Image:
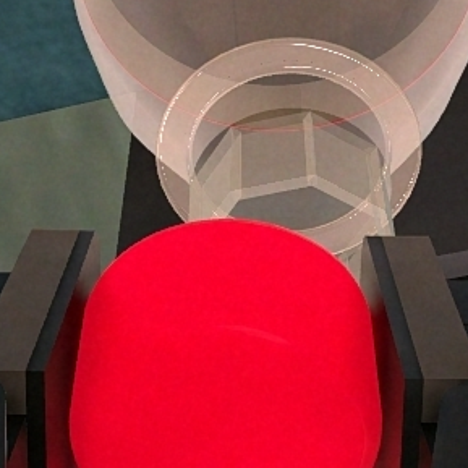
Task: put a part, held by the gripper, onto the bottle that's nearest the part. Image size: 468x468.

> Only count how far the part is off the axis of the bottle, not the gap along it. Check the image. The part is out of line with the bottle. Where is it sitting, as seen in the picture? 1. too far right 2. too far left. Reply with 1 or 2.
2

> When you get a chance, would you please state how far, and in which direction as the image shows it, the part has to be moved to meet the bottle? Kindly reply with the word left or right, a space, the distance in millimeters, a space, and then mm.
right 7.2 mm

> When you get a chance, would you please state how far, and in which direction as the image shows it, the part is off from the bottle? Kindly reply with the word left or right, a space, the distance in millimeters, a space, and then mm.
left 7.2 mm

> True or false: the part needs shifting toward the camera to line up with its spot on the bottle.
False

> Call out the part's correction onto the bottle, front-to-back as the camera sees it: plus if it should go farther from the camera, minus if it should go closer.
+3.3 mm

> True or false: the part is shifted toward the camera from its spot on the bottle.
True
